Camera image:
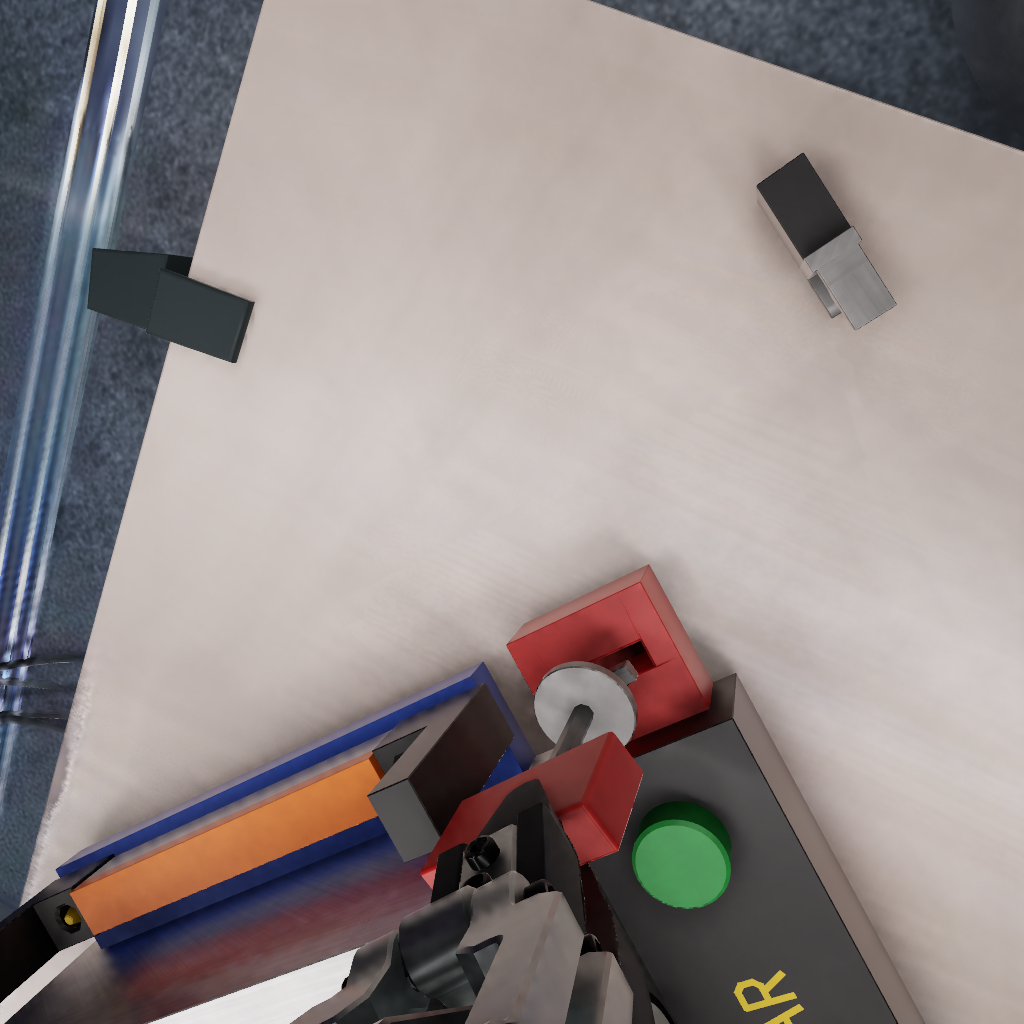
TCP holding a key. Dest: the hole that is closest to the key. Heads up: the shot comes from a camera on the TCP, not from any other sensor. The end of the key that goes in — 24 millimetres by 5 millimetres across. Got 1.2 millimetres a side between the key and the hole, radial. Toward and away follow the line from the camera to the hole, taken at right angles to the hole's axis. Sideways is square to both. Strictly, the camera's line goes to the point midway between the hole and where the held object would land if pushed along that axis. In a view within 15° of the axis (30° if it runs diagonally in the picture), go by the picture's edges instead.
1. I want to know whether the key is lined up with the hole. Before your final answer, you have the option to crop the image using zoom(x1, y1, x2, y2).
zoom(510, 590, 740, 820)
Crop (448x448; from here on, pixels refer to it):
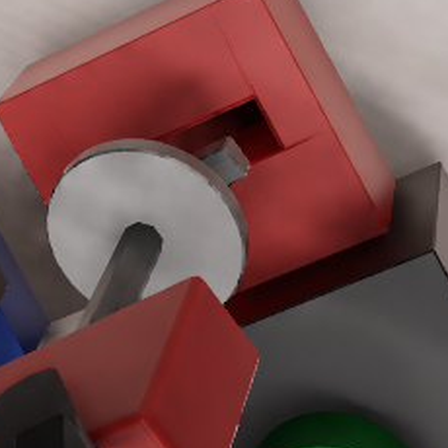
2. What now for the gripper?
Tilt the key's rear end 10° towards the camera, pivoting on its leading end. Turn it 6° clockwise, as seen from its rear end. Then guide it straight in.
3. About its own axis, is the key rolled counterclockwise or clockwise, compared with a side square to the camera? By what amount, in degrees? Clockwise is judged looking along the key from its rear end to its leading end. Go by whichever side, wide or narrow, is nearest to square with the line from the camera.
32° clockwise
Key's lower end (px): [171, 178]
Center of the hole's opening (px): [181, 161]
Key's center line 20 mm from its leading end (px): [132, 262]
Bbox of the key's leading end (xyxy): [95, 129, 252, 225]
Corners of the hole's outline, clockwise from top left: [84, 174], [254, 98], [281, 148], [110, 222]
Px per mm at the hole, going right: 7.4
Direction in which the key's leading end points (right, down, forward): [0.33, -0.35, 0.88]
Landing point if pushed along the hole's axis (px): [179, 162]
